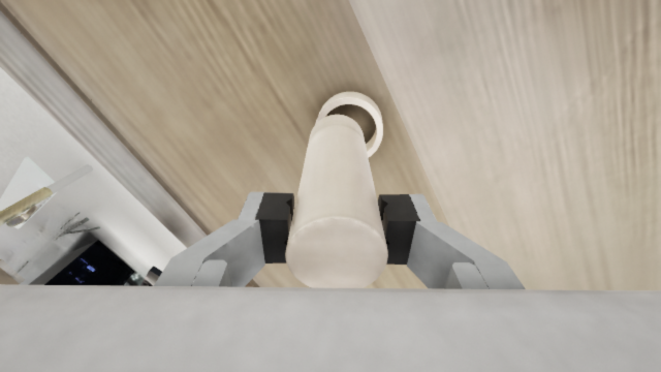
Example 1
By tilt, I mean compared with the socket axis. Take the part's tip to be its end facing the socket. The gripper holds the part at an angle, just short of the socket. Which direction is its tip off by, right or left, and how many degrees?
Left, 6 degrees
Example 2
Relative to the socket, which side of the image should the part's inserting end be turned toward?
Right
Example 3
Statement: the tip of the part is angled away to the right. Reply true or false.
false
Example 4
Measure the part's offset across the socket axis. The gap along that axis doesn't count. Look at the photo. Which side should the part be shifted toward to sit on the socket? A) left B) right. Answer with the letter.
B
